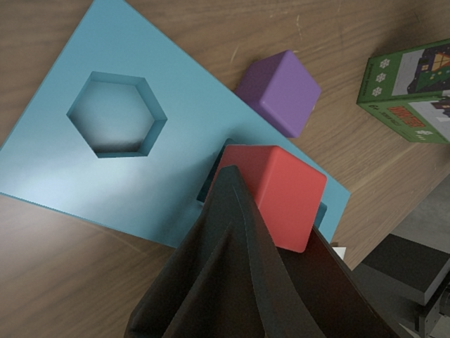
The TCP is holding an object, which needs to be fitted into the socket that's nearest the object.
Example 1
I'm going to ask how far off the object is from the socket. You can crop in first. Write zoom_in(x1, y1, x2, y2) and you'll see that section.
zoom_in(150, 100, 340, 290)
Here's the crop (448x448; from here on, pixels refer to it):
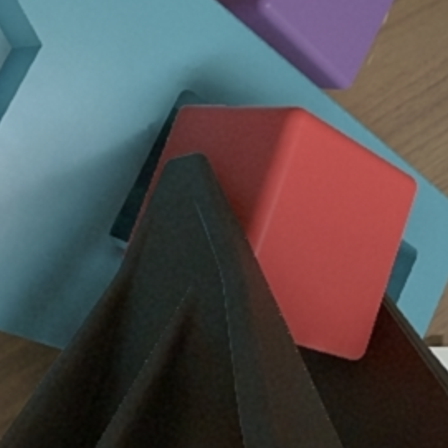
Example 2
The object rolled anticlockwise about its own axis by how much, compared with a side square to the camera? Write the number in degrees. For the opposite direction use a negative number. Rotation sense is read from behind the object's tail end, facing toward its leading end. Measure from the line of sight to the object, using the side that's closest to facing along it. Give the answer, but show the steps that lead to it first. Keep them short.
Across its leading end, its midline runs from (183, 284) to (238, 135)
Square to the camera, that would run from (189, 286) to (232, 132)
So it's rolled about 6° clockwise
Answer: -6
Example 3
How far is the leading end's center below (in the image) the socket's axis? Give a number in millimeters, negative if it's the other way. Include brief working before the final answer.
Leading end at (211, 208), socket at (206, 196)
Gap along the axis ≈ 3.8 mm
Pushed straight in, it lands at (203, 205)
Its miss has a component of 9.6 px toward the bottom of the picture
Scale that way ≈ 3.83 px/mm
Offset = 9.6 / 3.83 = 2.5 mm
Answer: +2.5
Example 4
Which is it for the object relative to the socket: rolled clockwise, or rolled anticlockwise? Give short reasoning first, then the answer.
Across its leading end, its midline runs from (183, 284) to (238, 135)
Matched to the socket, that would run from (178, 282) to (243, 137)
So it's rolled about 5° anticlockwise
Answer: Anticlockwise
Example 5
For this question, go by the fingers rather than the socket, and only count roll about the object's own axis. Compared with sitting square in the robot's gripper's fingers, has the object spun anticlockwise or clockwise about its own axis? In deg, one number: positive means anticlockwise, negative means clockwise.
+2
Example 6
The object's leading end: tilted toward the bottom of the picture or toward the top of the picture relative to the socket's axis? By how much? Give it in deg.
Down, 3 degrees
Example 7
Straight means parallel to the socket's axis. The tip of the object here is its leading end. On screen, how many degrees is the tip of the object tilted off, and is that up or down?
3°, down
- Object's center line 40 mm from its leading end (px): (330, 242)
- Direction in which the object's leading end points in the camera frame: [-0.53, -0.10, 0.84]
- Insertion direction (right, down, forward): [-0.52, -0.15, 0.84]
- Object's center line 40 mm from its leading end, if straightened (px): (327, 253)
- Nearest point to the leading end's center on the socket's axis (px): (214, 199)
